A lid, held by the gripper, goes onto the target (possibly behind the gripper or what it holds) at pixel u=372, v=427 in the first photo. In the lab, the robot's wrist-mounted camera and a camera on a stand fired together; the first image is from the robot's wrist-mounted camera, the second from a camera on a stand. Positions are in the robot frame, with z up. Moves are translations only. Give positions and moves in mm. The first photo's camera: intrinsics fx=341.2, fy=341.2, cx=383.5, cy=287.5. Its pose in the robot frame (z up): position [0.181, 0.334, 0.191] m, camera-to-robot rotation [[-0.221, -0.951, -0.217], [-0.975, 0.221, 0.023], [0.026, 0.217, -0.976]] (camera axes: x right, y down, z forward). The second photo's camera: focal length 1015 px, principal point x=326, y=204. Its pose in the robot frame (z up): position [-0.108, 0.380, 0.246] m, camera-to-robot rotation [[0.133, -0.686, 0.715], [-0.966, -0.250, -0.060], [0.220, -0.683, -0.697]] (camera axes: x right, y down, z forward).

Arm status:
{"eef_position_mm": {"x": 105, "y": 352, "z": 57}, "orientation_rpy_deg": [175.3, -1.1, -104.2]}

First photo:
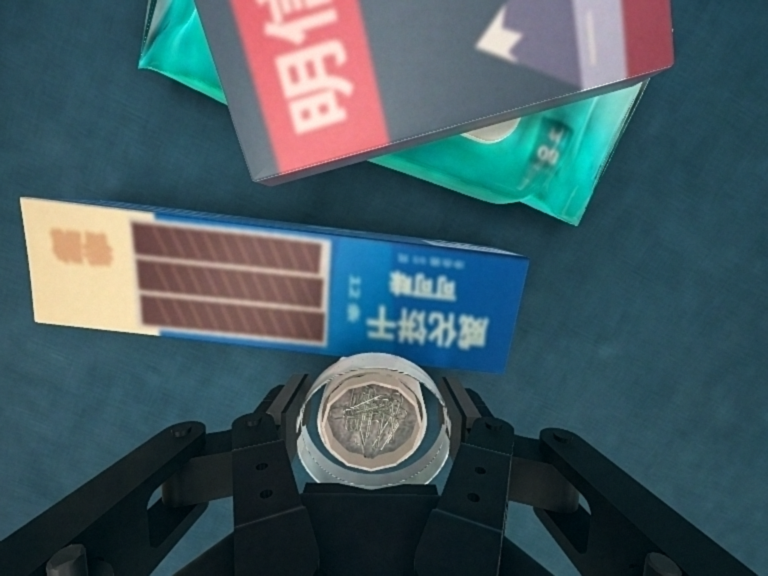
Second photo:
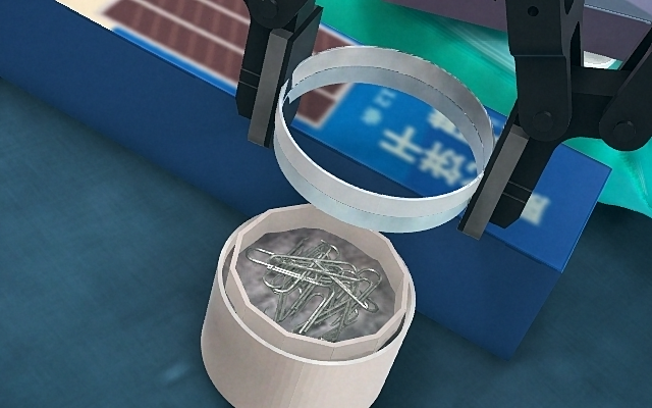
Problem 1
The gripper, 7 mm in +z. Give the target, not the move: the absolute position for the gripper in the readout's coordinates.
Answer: {"x": 105, "y": 352, "z": 64}

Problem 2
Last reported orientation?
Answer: [175.3, -1.1, -104.2]
